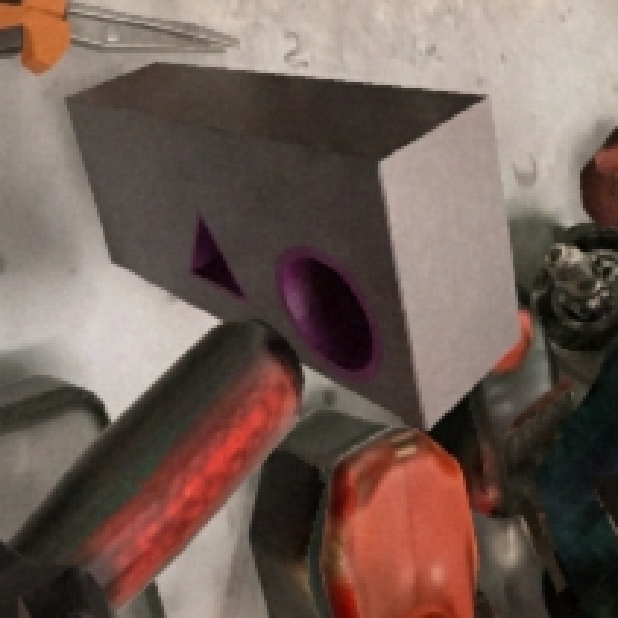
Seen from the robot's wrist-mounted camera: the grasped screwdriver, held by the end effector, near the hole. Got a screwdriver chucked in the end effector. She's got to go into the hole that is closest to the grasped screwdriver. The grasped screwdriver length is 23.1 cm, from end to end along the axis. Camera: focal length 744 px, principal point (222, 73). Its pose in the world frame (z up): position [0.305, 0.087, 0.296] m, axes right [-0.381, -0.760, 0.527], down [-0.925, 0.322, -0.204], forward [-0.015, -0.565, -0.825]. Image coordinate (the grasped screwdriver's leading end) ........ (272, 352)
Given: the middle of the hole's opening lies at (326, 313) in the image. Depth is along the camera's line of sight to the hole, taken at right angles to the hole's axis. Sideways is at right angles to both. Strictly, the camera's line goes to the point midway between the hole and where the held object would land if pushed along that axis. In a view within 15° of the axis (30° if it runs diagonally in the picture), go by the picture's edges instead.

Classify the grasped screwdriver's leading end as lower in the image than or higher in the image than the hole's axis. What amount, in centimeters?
higher, 0.01 cm
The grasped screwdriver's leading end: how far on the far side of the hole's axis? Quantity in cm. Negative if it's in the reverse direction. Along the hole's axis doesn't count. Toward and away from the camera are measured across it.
-0.30
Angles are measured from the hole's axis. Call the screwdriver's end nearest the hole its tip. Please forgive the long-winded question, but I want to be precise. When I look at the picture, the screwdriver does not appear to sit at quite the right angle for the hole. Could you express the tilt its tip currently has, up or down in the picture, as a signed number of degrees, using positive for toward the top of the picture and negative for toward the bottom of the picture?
+10°
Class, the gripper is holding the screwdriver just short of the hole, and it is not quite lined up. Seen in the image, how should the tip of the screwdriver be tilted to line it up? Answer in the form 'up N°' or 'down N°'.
down 10°
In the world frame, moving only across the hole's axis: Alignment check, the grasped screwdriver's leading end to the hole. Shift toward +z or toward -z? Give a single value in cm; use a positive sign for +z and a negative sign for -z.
-0.27
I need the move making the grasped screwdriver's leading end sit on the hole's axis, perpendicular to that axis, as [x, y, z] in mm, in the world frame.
[-1.3, 0.0, -2.7]
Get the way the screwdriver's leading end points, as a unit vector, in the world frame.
[0.14, -0.98, -0.11]
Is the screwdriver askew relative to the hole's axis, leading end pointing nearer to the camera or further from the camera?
further
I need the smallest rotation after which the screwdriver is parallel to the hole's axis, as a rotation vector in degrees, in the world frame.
[-6, 0, -8]
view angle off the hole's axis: 58 deg
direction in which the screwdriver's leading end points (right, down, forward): [0.64, -0.43, 0.64]
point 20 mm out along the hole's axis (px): (273, 352)
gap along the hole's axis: 2.17 cm
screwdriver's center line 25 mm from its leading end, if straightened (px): (195, 409)
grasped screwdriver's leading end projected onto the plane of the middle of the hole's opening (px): (331, 309)
